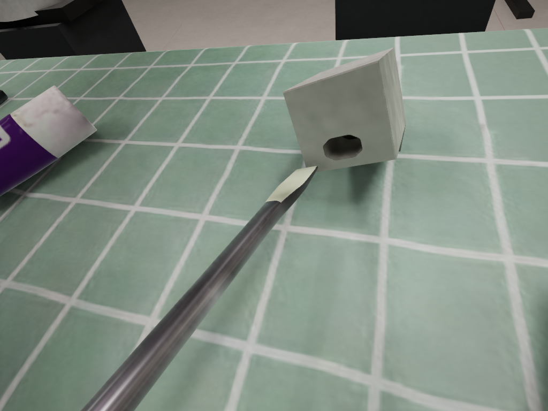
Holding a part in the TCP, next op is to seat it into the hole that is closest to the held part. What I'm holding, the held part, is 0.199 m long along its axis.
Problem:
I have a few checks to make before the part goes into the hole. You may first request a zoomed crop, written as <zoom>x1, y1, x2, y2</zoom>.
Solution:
<zoom>240, 80, 390, 230</zoom>
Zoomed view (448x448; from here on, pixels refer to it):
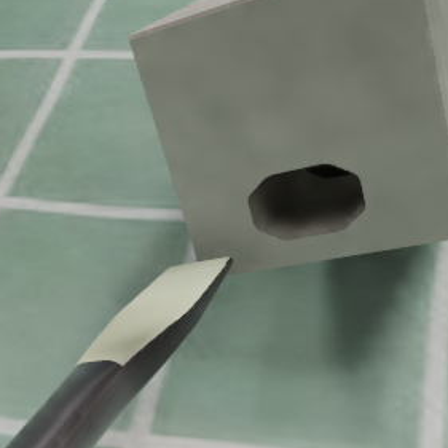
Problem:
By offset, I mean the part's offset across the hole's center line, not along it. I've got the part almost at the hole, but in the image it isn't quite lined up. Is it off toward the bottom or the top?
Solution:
bottom
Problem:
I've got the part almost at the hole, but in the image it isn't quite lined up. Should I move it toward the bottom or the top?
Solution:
top
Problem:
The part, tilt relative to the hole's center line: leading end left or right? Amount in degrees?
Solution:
Right, 1 degree
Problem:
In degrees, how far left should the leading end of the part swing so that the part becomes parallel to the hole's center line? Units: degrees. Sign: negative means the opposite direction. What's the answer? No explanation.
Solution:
1
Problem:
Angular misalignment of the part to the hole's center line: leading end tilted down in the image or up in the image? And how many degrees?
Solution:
Up, 1 degree
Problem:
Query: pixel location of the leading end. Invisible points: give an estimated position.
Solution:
(200, 265)
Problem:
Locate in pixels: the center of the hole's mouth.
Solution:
(305, 203)
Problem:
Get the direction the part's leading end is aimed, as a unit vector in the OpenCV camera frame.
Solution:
[0.42, -0.50, 0.75]
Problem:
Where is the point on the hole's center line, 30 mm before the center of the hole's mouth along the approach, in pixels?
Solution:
(225, 319)
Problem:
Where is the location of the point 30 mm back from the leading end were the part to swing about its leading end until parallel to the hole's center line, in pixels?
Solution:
(87, 403)
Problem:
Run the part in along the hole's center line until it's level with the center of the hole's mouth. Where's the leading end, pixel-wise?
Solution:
(228, 231)
